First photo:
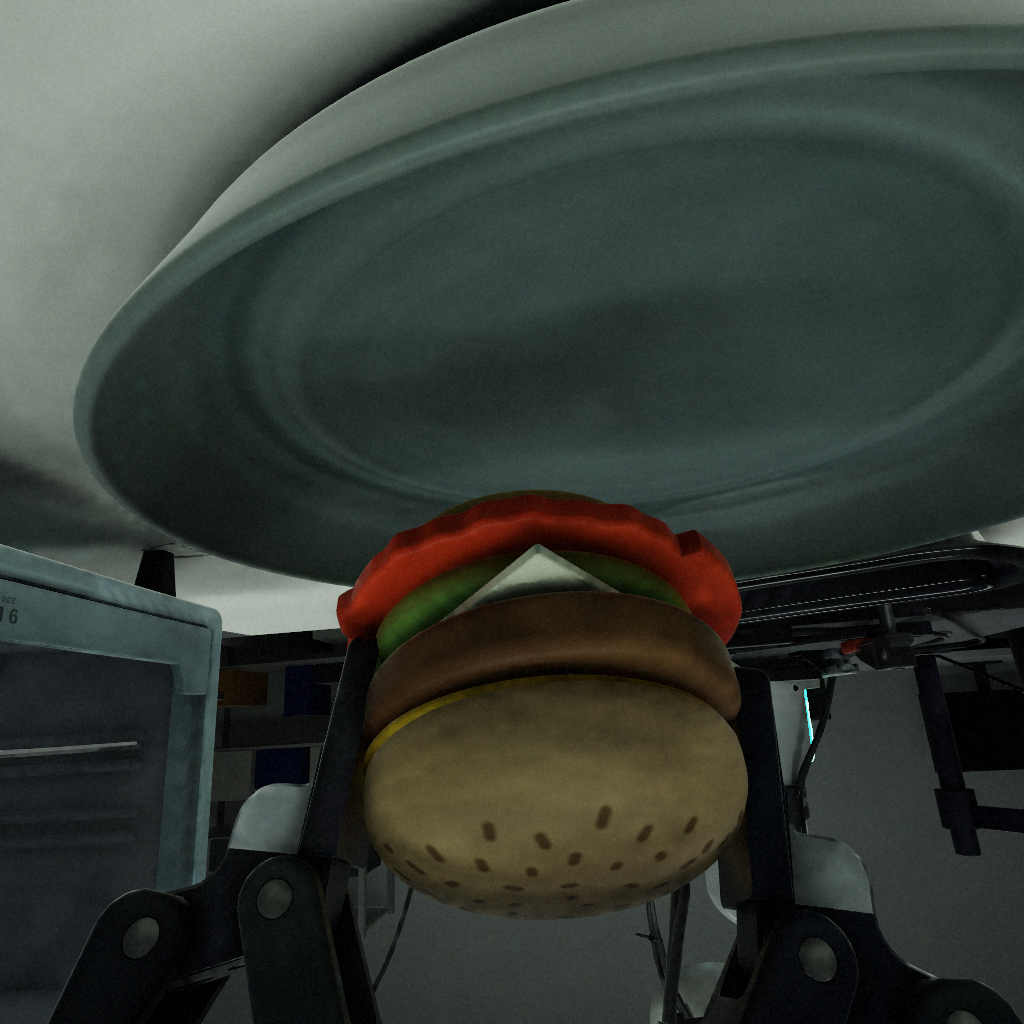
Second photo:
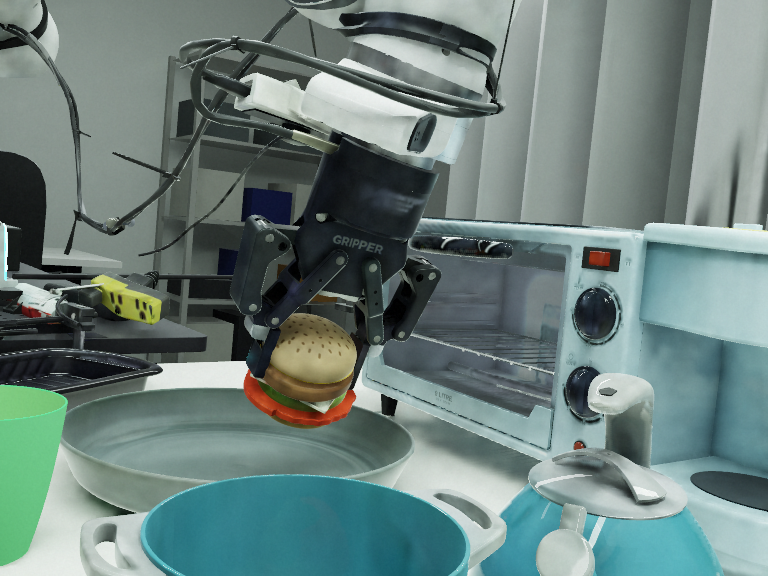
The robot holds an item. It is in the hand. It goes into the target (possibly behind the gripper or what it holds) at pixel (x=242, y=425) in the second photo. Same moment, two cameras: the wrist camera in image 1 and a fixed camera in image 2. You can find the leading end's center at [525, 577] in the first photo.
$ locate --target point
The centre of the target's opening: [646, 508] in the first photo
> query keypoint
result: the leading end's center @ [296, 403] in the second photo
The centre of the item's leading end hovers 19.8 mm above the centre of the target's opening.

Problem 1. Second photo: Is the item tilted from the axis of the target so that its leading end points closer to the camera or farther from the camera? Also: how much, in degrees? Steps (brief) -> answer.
If it were straight, the item would be seen about 77° from end-on
It's seen about 54° from end-on
Its rear end leans 77 - 54 = 23° closer to the camera, so its leading end points farther from the camera
Final answer: farther, 23 deg
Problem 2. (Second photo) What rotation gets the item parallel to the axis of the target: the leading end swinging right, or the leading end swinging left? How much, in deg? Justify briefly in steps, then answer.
Leading end at [296, 403]
50 mm back along its center line: [312, 346]
If it were straight, that would be at [302, 334]
The difference has a component of 10.5 px right
At about 1.43 px/mm, that's 10.5 / 1.43 = 7.3 mm
Its rear end leans asin(7.3 / 50) = 8° that way, so its leading end points left
Final answer: right, 8 deg
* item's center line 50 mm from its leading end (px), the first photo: [543, 807]
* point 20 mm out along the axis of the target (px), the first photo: [655, 584]
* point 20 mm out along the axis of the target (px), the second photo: [244, 398]
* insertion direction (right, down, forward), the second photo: [-0.09, 0.99, 0.07]
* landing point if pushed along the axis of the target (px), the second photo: [293, 430]
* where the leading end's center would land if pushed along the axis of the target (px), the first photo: [520, 493]
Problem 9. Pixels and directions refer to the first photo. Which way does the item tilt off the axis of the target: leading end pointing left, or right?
left
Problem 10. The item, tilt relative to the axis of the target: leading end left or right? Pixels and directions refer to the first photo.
left
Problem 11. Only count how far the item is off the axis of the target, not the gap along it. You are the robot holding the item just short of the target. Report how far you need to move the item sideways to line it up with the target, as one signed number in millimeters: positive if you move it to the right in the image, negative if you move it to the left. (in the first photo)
+30.3 mm
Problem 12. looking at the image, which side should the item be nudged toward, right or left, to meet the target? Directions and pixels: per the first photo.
right
